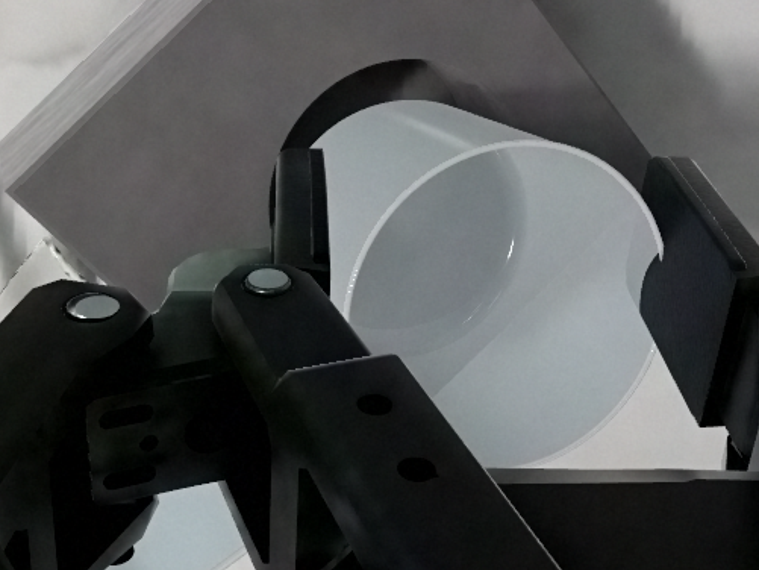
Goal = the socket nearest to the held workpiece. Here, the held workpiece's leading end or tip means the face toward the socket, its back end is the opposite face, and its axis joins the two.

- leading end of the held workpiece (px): (399, 229)
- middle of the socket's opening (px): (403, 198)
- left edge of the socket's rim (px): (268, 209)
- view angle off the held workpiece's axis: 24 degrees
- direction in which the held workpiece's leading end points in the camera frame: [-0.27, -0.29, 0.92]
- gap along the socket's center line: 1.4 mm
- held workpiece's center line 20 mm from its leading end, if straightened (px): (443, 263)
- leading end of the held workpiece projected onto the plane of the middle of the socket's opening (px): (396, 227)
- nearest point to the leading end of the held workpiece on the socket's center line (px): (406, 200)
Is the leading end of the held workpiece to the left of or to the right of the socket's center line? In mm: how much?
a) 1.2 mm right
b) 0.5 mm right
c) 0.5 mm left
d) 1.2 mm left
d
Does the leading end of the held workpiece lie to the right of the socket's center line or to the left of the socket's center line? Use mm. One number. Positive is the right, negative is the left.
-1.2
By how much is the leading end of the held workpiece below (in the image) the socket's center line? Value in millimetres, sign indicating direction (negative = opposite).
5.0
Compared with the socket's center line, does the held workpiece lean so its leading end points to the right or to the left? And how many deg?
1 degree right
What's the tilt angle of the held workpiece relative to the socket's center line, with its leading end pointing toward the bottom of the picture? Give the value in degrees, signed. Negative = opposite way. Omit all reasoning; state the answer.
1
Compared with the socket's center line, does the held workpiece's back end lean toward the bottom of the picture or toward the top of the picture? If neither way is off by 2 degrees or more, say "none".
none
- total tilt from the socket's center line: 2 degrees
